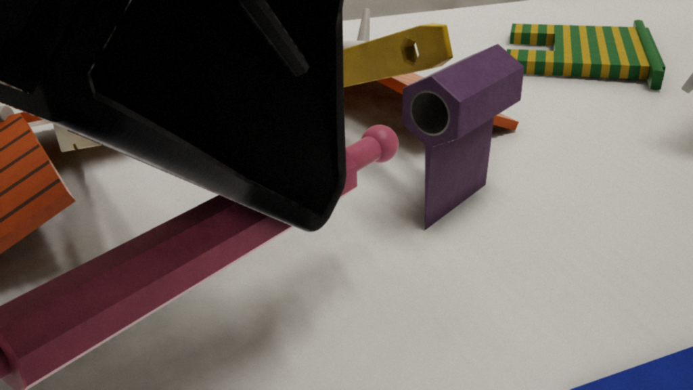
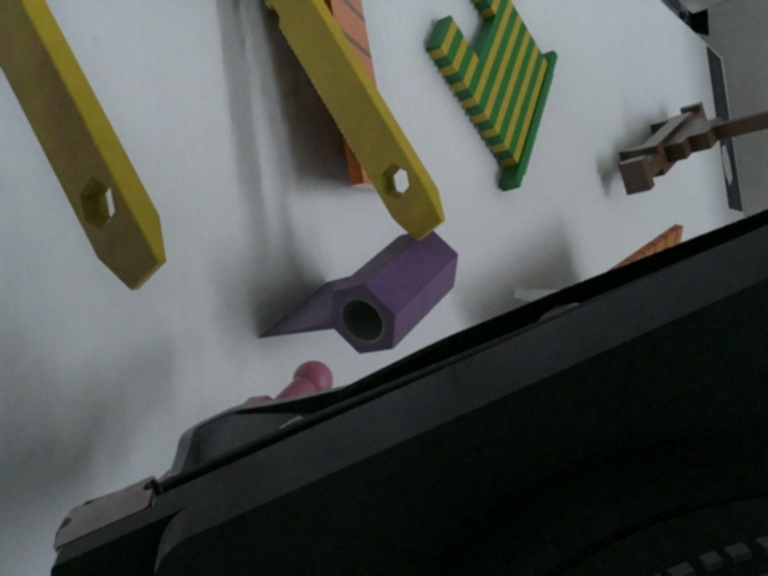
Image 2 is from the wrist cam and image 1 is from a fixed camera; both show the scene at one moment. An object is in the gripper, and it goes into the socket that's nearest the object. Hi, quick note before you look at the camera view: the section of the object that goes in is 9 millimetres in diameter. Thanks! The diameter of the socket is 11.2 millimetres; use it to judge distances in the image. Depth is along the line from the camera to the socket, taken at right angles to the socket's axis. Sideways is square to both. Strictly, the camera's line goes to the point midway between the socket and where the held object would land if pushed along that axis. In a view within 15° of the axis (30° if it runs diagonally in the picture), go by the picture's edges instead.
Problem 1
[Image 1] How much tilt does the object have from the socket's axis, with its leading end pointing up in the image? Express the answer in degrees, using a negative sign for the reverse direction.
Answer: 0.2
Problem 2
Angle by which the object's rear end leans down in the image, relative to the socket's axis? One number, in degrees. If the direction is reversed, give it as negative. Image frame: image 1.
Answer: 0.2
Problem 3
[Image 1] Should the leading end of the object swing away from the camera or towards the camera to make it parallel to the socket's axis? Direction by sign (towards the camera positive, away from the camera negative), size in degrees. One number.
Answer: 0.1
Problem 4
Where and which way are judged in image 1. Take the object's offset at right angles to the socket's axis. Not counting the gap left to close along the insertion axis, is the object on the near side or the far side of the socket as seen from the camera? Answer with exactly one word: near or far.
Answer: near
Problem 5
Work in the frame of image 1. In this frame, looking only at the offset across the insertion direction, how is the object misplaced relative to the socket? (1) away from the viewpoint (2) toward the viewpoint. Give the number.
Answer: 2
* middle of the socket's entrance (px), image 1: (429, 113)
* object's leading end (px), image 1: (390, 137)
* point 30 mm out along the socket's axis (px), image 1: (358, 151)
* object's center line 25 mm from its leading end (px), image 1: (322, 175)
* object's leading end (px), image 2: (323, 370)
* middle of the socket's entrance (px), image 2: (362, 320)
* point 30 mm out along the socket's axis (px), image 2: (293, 383)
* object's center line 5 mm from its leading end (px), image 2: (311, 381)
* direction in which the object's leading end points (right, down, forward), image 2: [0.48, -0.43, 0.76]
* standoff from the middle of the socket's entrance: 20.5 mm
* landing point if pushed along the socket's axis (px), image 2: (368, 328)
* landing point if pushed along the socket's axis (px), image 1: (436, 112)
